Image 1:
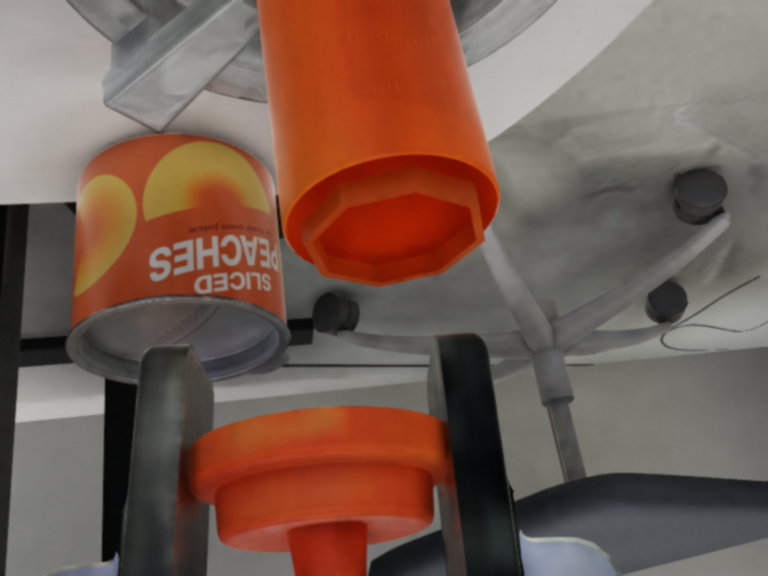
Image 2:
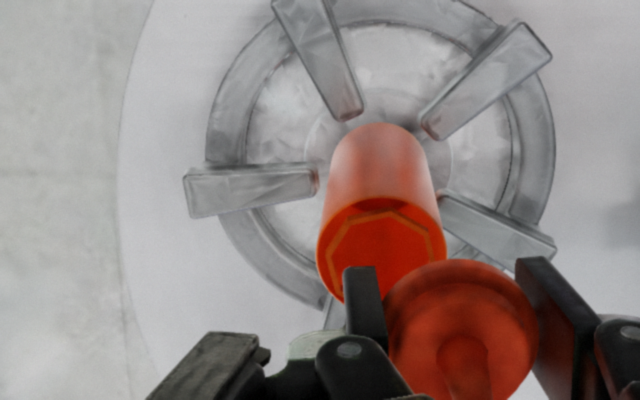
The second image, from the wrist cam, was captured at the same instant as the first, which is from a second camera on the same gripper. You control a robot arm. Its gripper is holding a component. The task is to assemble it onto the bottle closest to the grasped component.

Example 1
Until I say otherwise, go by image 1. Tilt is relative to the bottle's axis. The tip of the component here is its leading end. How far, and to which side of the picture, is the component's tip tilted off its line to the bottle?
3° to the right

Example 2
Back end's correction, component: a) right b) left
a

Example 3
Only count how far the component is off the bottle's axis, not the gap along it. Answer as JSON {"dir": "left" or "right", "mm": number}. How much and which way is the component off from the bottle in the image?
{"dir": "left", "mm": 15}

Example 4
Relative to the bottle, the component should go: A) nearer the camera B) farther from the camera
B

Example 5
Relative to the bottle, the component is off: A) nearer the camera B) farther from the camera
A

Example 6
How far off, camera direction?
3 mm too close to the camera.

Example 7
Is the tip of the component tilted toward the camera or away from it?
toward

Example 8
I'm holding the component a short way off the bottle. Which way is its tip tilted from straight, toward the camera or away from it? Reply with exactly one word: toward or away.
toward
